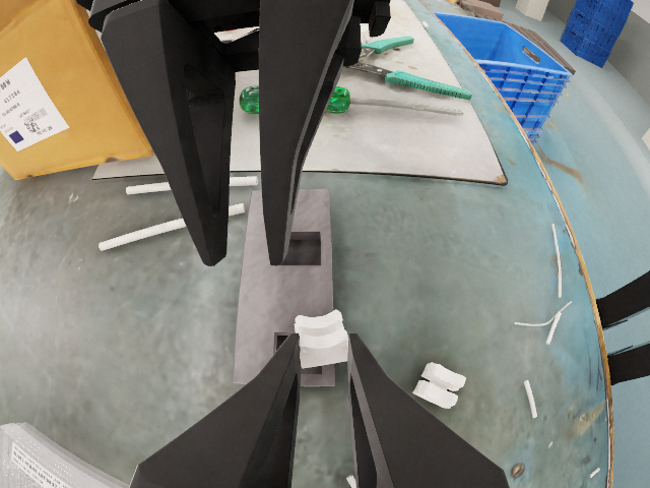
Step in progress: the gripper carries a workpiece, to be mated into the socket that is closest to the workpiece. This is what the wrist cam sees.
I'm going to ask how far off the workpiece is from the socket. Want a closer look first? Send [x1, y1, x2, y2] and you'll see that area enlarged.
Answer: [220, 250, 400, 430]
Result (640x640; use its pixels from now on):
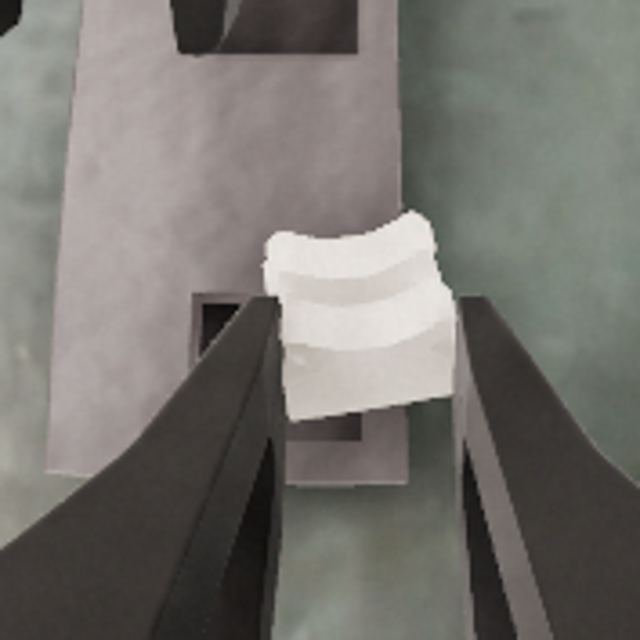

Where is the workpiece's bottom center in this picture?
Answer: [361, 349]

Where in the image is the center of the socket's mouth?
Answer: [274, 365]

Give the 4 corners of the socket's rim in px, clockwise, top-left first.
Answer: [191, 290], [359, 291], [361, 440], [187, 438]

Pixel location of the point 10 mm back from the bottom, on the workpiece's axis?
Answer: [359, 296]

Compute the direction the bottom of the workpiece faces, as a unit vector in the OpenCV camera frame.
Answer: [0.02, 0.82, 0.57]

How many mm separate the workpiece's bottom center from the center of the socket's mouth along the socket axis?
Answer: Hard to tell when looking along the axis: roughly 0 to 14 mm. A side view would help.

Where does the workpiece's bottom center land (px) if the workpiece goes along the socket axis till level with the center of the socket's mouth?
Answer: [362, 357]

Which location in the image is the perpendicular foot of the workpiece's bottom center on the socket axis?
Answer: [268, 358]

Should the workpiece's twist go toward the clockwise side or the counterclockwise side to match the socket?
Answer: clockwise

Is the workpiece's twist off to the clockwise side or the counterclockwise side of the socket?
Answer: counterclockwise

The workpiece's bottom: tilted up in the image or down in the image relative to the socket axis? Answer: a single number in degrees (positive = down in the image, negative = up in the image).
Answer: 27

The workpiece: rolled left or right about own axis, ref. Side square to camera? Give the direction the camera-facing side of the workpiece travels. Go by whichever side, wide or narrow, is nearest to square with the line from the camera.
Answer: right

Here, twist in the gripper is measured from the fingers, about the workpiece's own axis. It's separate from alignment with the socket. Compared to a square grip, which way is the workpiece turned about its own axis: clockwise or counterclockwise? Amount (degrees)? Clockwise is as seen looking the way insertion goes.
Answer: counterclockwise, 11 deg

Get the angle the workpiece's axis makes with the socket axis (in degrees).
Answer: 27 deg
